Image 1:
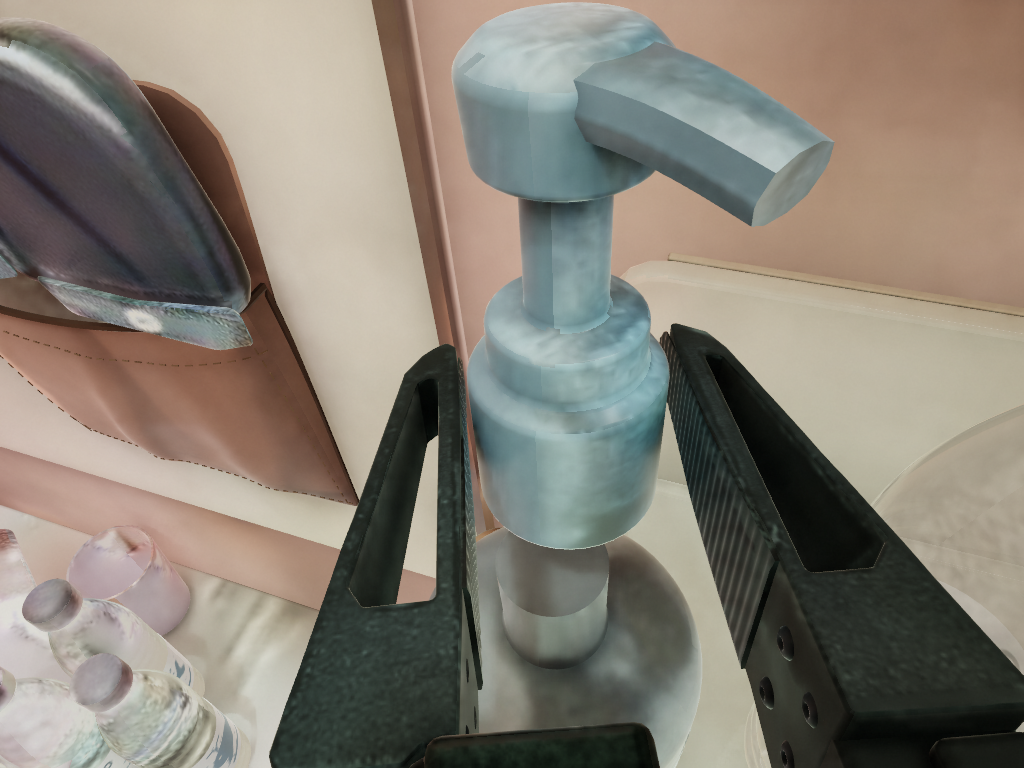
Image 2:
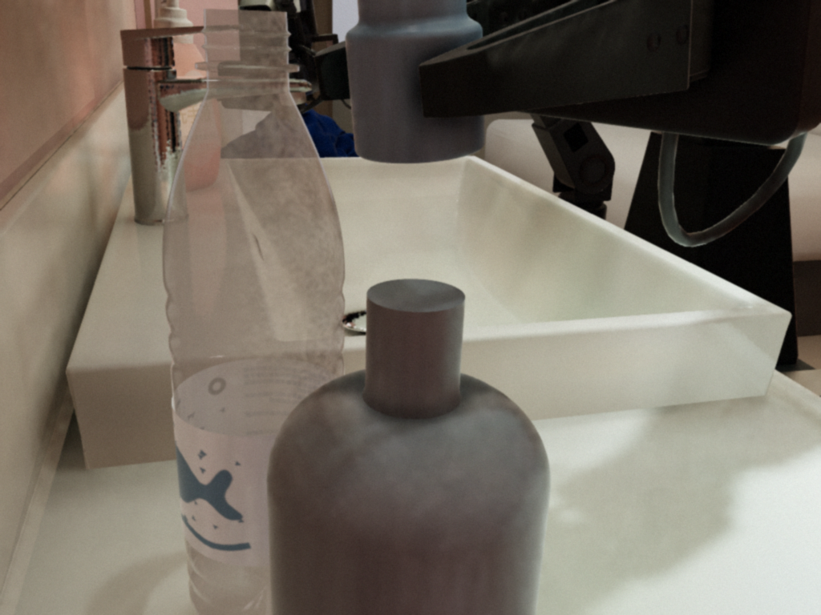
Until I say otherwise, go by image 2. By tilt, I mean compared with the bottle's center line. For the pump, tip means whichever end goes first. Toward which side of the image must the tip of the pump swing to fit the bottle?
Left
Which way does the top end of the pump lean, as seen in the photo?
Left
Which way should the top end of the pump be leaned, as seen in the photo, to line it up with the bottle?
Right
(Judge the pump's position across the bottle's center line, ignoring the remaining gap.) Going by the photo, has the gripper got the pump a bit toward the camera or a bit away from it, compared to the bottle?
A bit away from the camera, 4 mm.
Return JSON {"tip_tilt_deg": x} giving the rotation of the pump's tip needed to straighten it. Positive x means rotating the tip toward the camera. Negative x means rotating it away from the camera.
{"tip_tilt_deg": 3}
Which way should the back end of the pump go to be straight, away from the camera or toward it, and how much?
Away from the camera, 3 degrees.
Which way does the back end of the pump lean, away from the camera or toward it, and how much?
Toward the camera, 3 degrees.
